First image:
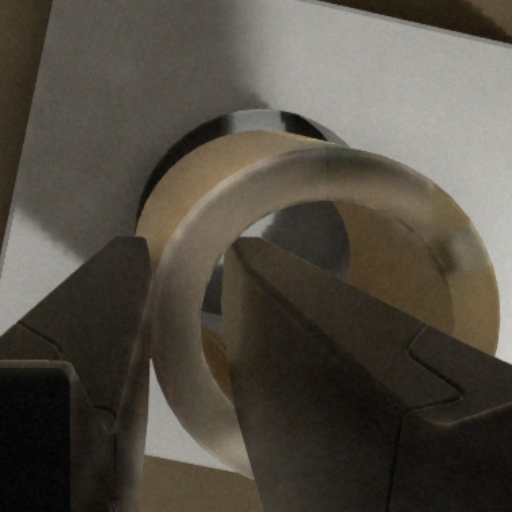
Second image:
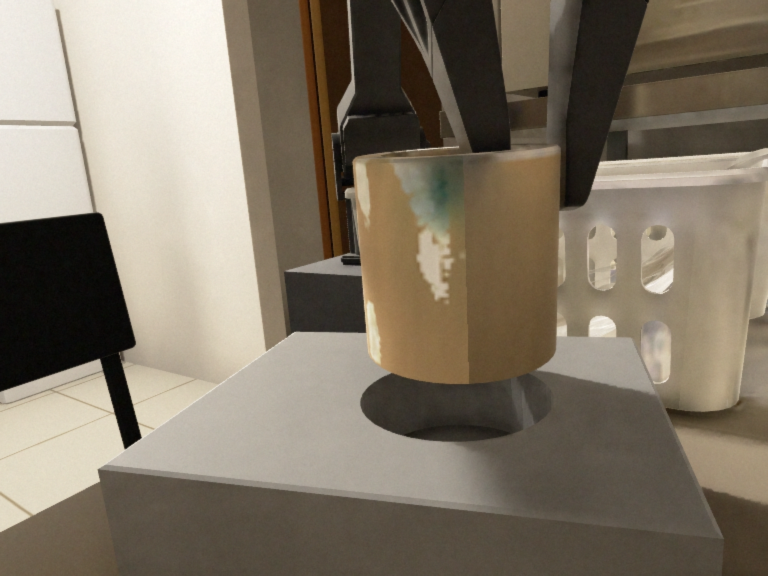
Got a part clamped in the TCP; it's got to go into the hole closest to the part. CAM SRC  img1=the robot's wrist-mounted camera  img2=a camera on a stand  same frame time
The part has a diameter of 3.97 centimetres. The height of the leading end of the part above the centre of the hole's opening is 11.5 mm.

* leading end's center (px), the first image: (260, 257)
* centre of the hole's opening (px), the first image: (257, 231)
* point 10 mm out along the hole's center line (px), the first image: (269, 245)
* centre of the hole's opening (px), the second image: (454, 394)
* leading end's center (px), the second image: (459, 342)
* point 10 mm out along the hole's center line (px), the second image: (452, 351)
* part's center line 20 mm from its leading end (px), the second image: (457, 251)
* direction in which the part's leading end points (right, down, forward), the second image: [0.07, 0.96, 0.28]
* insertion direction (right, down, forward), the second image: [0.07, 0.97, 0.22]
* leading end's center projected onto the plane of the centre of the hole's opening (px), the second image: (462, 391)
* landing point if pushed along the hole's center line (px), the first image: (247, 240)
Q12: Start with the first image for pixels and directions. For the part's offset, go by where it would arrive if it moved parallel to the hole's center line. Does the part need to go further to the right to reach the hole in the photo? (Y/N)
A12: Y
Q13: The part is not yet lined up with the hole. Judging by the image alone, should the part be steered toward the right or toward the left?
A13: Toward the right
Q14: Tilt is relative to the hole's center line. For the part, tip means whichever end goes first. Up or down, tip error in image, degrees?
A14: Down 4°
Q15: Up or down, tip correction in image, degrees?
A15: Up 4°
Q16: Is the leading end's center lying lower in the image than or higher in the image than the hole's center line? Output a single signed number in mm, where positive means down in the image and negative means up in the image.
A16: 1.5
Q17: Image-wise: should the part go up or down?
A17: Up
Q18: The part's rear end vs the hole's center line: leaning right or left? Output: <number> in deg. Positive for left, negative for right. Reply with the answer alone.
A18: 1
